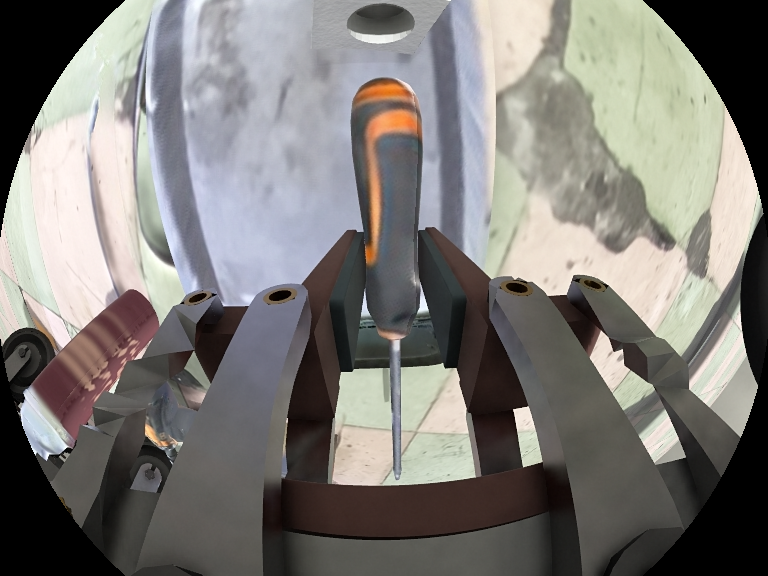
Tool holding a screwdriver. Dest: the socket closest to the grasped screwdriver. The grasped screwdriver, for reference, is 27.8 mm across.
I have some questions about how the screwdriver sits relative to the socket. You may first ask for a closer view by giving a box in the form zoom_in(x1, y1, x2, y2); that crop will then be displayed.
zoom_in(160, 0, 620, 460)
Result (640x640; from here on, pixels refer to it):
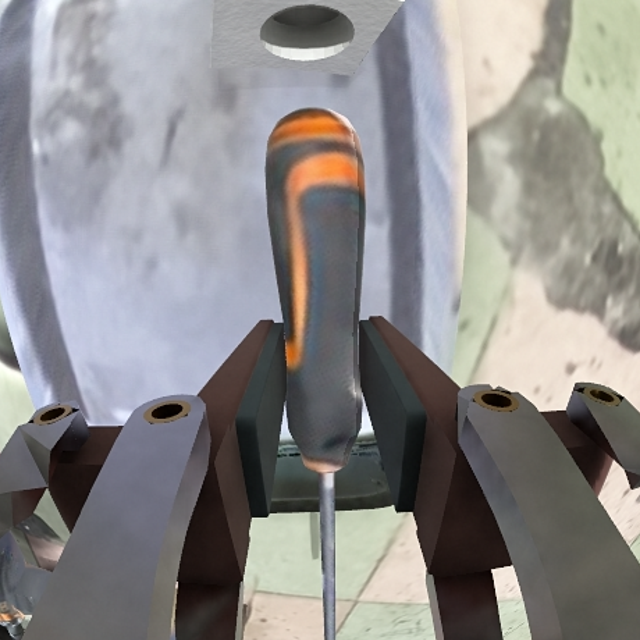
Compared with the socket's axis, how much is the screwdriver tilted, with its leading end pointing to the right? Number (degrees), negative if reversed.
0.7
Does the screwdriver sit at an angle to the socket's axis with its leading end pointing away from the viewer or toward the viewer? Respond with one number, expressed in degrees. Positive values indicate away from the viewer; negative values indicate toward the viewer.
-6.0
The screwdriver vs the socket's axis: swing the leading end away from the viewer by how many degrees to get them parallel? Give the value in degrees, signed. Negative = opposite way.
6.0
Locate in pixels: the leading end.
(311, 113)
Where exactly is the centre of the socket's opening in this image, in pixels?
(307, 34)
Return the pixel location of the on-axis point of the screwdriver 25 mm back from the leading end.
(315, 190)
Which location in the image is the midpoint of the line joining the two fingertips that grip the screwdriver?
(322, 354)
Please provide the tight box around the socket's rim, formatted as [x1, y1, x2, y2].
[259, 4, 354, 60]
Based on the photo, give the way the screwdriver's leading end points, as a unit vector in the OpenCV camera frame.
[-0.04, -0.95, -0.32]
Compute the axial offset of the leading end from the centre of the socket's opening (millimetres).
34.1
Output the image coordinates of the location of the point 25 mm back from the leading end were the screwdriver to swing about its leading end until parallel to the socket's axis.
(316, 187)
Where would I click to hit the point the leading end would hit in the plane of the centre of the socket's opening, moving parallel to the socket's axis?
(306, 35)
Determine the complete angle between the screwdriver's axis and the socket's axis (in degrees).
6.1
